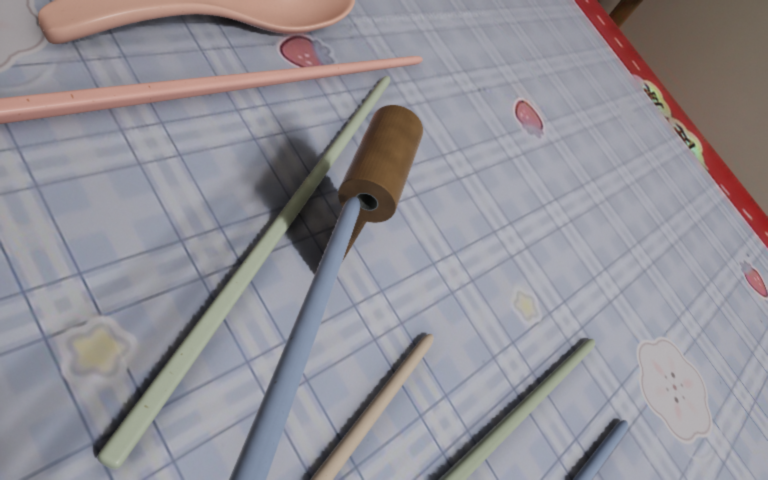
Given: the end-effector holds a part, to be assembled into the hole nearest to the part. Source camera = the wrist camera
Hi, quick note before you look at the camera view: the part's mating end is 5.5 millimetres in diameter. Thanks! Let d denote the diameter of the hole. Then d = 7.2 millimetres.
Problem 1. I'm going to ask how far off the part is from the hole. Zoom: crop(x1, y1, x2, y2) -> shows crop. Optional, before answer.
crop(290, 170, 410, 290)
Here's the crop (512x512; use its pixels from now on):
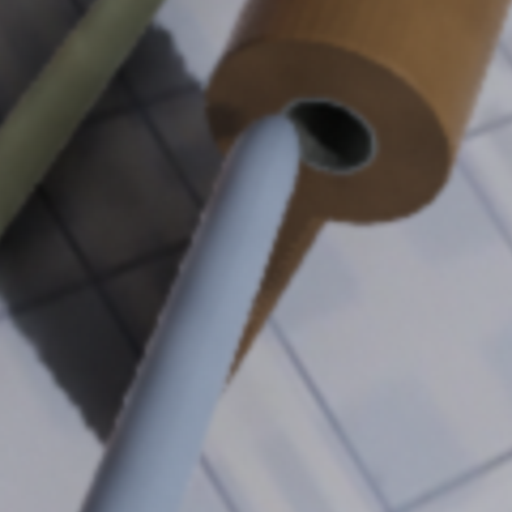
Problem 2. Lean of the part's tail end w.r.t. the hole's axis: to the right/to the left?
Right
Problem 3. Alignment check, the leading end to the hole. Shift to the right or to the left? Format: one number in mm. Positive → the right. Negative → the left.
3.7
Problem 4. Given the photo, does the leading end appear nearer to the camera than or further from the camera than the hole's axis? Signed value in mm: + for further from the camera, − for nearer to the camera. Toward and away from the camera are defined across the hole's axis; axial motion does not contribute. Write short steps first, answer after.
Leading end at (279, 121), hole at (326, 136)
Gap along the axis ≈ 2.0 mm
Pushed straight in, it lands at (287, 102)
Its miss has a component of 14.9 px nearer to the camera
Scale that way ≈ 8.74 px/mm
Offset = 14.9 / 8.74 = 1.7 mm
Answer: -1.7
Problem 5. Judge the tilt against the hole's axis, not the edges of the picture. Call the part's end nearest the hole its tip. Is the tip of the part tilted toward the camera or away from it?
away
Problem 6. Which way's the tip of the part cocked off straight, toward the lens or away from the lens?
Away
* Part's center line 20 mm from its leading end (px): (218, 280)
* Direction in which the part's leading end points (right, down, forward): [0.16, -0.60, 0.78]
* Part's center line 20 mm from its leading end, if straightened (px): (192, 320)
